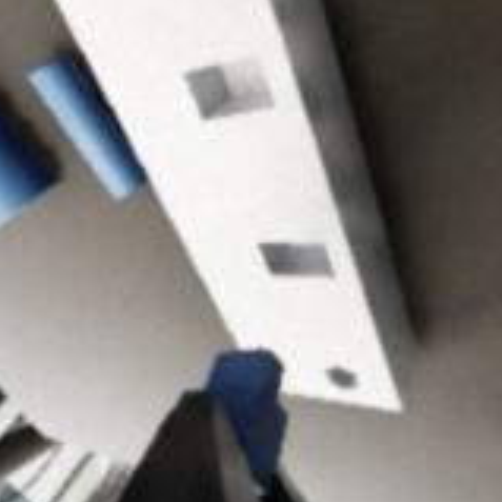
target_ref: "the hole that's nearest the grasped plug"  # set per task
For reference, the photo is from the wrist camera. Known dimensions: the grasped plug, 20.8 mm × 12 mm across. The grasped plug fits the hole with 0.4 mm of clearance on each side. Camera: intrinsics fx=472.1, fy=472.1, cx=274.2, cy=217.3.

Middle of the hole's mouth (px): (295, 260)
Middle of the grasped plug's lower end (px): (247, 360)
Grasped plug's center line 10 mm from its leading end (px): (235, 400)
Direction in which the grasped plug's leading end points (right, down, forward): [0.22, -0.65, 0.73]
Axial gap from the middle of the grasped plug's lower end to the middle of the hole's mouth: 35 mm
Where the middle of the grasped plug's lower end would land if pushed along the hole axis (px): (302, 262)
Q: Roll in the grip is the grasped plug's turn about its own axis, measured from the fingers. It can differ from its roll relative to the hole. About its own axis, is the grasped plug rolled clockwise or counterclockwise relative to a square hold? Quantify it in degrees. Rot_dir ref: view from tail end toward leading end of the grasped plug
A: Clockwise, 7°
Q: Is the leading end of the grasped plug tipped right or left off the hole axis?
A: Left
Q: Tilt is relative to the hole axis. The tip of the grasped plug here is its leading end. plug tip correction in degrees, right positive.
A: 11
